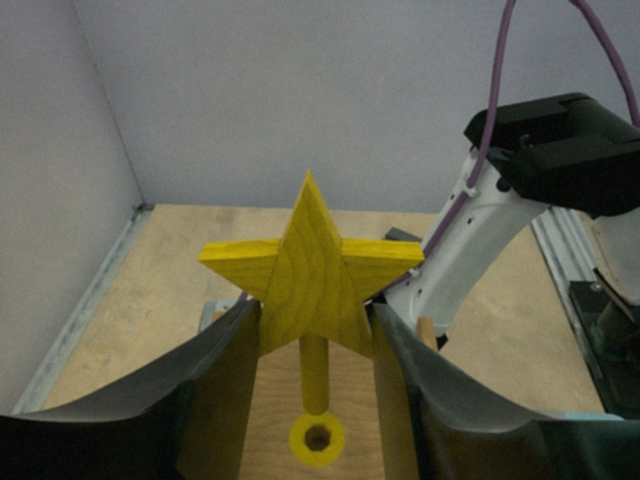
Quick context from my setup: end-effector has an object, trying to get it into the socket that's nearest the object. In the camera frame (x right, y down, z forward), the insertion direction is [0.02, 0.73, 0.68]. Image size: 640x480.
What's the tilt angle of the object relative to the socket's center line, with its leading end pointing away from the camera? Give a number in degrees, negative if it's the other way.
-15
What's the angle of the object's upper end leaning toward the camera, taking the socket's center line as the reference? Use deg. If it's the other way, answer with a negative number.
-15
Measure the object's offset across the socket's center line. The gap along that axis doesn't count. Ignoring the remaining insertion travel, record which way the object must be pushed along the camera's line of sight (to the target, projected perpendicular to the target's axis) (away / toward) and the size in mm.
Away, 2.7 mm
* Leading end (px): (316, 407)
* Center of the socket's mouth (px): (317, 437)
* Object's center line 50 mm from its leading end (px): (312, 298)
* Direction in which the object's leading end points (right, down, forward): [0.02, 0.89, 0.47]
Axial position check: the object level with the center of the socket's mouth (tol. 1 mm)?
No
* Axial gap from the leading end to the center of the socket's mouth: 31.9 mm
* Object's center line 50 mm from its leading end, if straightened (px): (312, 328)
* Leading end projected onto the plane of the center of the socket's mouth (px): (318, 443)
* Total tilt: 15°
